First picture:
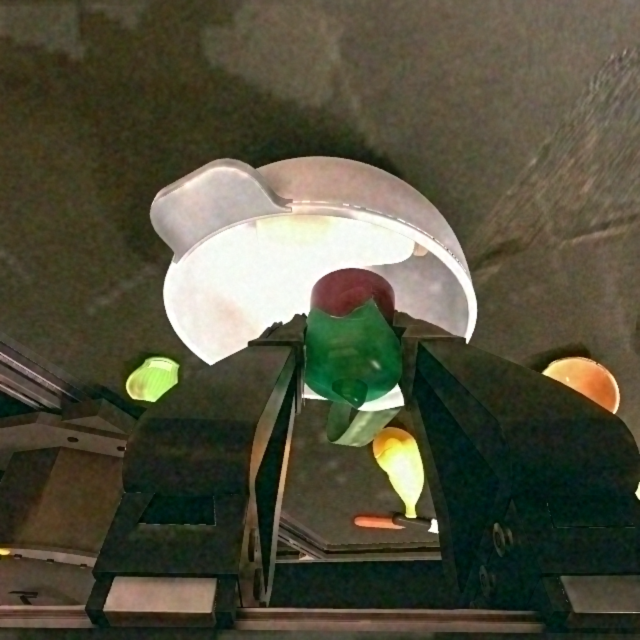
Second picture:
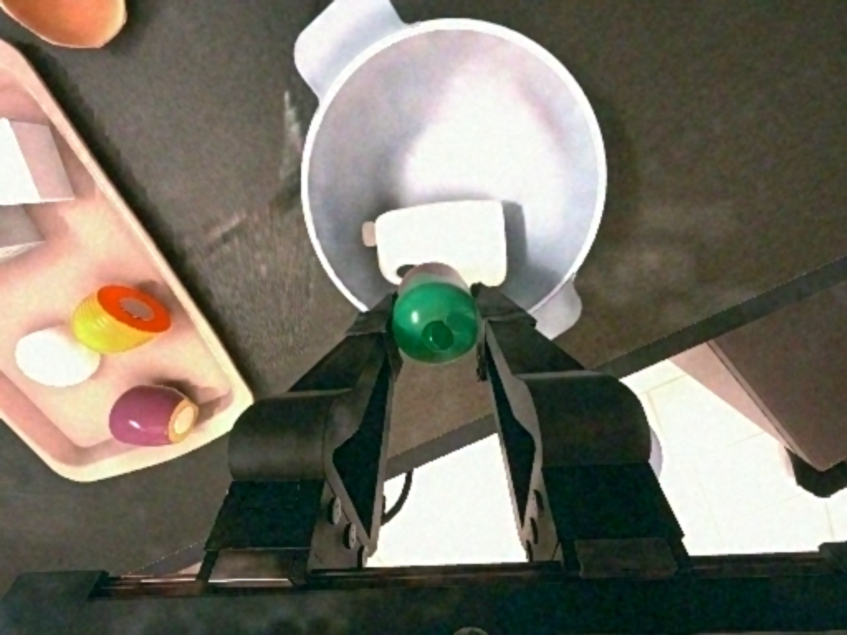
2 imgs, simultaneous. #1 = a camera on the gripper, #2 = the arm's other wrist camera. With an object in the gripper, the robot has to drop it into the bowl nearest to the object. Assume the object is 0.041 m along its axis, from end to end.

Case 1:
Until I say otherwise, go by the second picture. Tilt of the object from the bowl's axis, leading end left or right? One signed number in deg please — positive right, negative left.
-0.4
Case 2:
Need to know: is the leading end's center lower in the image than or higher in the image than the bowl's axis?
Lower
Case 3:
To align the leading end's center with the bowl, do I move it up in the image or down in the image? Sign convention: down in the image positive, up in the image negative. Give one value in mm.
-35.0
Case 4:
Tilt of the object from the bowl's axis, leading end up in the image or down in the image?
Up
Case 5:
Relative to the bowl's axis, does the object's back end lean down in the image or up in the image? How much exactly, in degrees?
Down, 5.2°
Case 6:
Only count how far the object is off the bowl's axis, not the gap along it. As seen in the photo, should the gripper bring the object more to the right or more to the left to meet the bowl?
It should bring it more to the right.
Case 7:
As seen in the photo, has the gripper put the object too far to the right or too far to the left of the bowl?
It has put it too far to the left.
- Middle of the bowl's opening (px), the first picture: (318, 327)
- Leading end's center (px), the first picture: (352, 297)
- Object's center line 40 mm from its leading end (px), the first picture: (350, 403)
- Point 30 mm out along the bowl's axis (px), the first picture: (313, 394)
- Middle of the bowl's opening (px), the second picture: (454, 200)
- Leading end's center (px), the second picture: (432, 294)
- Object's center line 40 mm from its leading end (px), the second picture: (437, 343)
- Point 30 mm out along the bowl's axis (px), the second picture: (461, 206)
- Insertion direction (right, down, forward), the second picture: [-0.01, -0.34, 0.94]
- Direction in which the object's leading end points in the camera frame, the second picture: [-0.01, -0.43, 0.90]
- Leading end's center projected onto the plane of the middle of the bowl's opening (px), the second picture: (432, 285)
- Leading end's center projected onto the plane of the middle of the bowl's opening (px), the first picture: (352, 269)
